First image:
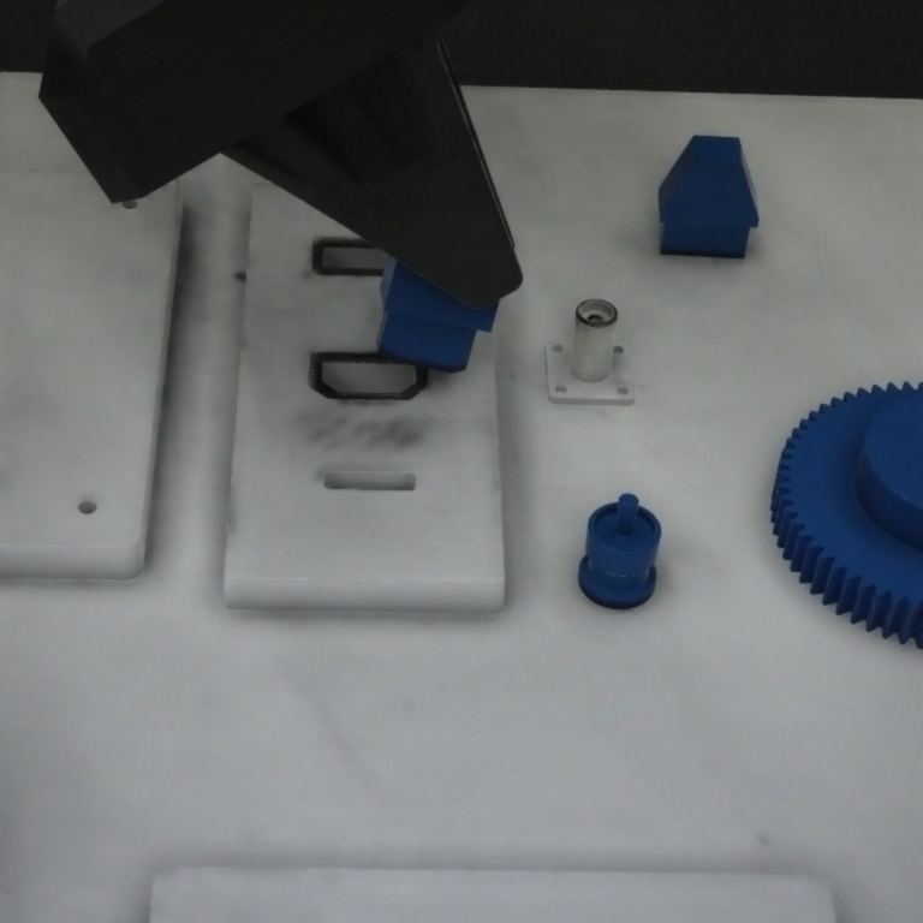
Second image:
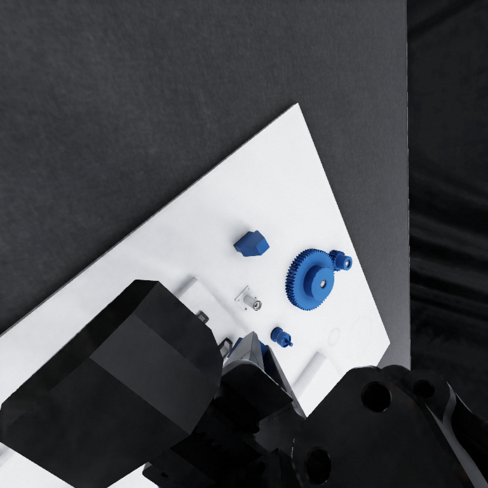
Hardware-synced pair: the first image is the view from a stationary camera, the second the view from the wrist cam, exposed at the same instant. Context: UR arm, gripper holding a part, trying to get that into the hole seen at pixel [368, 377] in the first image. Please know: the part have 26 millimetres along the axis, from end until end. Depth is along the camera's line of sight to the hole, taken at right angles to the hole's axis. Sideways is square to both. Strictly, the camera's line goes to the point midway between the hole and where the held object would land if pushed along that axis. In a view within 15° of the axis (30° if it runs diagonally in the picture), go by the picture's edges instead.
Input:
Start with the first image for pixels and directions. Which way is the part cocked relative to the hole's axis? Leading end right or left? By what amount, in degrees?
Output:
11.6° left
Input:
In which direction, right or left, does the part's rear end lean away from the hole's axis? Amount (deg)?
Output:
11.6° right
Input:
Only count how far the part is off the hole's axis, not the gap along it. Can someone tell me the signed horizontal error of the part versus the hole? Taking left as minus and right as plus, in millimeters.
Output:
+10.1 mm
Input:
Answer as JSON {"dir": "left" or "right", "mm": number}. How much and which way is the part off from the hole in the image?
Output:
{"dir": "right", "mm": 10.1}
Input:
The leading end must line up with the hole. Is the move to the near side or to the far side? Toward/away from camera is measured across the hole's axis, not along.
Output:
far side
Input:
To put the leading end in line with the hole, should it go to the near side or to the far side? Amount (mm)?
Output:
2.8 mm to the far side
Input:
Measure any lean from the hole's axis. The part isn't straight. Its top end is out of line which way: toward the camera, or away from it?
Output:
away
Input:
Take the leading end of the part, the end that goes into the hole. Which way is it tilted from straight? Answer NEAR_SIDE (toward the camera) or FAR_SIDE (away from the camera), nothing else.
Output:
NEAR_SIDE
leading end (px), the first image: (421, 358)
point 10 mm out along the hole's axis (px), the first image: (369, 338)
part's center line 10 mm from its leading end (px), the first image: (434, 312)
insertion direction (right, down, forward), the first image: [-0.05, 0.71, 0.70]
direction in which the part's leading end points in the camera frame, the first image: [-0.25, 0.87, 0.42]
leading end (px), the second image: (236, 350)
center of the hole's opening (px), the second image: (221, 353)
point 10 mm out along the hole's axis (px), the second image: (227, 360)
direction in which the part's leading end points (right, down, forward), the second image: [-0.50, 0.22, 0.84]
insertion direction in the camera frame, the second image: [-0.55, -0.16, 0.82]
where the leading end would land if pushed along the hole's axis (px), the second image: (231, 345)
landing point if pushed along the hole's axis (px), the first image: (419, 388)
